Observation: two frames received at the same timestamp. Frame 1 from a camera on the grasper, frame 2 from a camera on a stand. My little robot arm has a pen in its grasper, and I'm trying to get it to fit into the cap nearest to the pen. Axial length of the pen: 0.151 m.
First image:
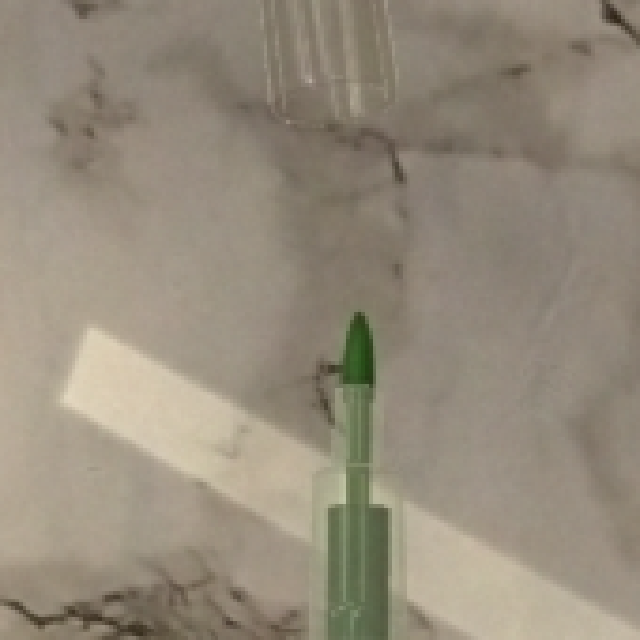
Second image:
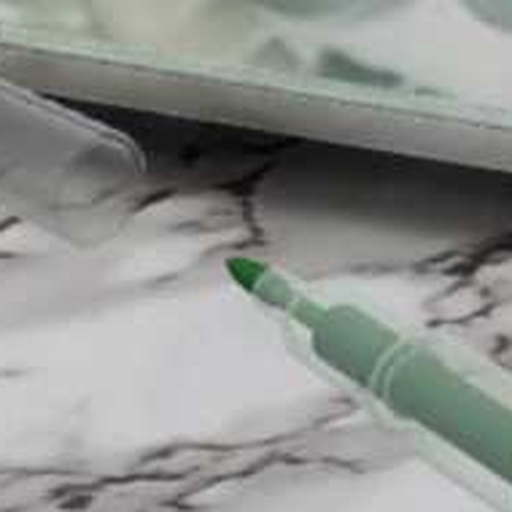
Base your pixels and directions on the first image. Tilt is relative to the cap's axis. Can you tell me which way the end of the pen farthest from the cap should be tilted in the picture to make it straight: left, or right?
Right
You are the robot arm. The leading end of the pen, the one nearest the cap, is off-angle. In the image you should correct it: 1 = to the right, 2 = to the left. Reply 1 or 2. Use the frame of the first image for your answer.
2
